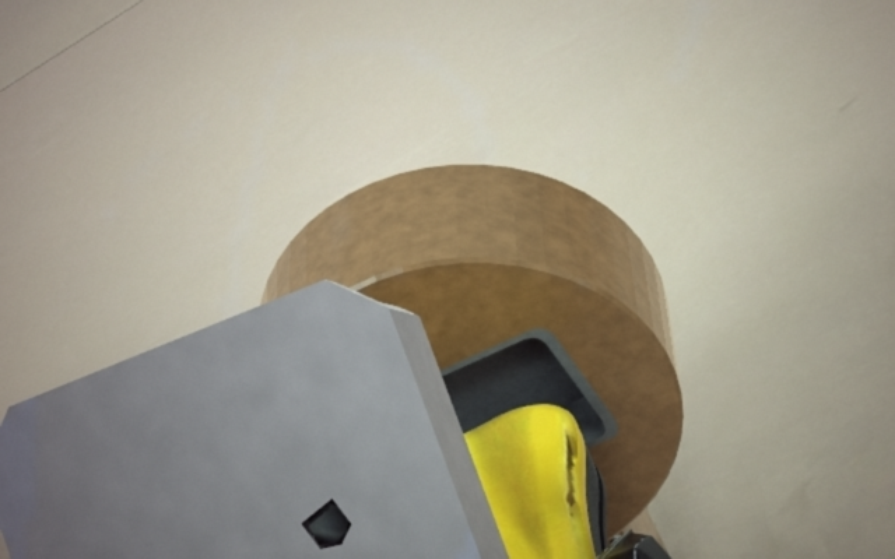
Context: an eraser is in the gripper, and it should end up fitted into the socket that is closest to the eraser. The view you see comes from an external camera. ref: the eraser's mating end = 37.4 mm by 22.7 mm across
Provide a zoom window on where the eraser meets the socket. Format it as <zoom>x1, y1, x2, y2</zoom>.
<zoom>190, 109, 640, 559</zoom>
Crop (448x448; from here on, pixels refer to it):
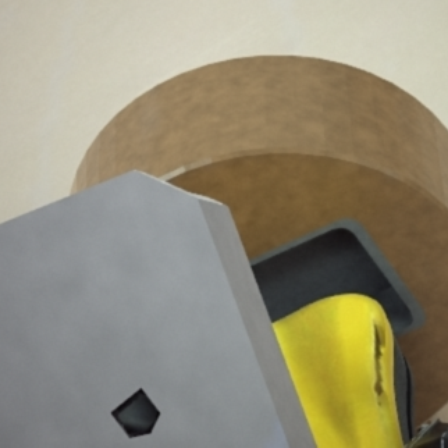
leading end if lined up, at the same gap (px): (279, 344)
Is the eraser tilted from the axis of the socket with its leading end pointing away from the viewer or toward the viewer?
toward
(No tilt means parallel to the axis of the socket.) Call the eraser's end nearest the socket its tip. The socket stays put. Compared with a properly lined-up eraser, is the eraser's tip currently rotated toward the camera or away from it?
The tip is rotated 17.0° toward the camera.
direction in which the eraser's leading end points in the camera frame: [-0.20, -0.80, 0.57]
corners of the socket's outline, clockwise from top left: (136, 317), (348, 222), (417, 322), (210, 412)
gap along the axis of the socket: 6.1 mm
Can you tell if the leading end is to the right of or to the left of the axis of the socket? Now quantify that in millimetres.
0.0 mm
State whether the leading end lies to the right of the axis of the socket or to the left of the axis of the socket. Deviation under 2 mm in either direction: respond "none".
none
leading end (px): (279, 344)
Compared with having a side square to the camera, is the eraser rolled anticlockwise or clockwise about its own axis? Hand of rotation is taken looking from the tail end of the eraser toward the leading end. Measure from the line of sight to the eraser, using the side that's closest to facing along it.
anticlockwise
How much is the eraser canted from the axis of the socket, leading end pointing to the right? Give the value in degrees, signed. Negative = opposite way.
-8.8
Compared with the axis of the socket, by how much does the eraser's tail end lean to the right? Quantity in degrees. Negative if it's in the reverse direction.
8.8
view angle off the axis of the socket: 40.7 deg
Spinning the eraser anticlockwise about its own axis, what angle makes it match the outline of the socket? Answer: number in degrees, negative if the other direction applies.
12.9
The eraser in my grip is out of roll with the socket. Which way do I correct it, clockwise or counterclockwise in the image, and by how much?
Counterclockwise, by 12.9°.
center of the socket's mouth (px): (277, 319)
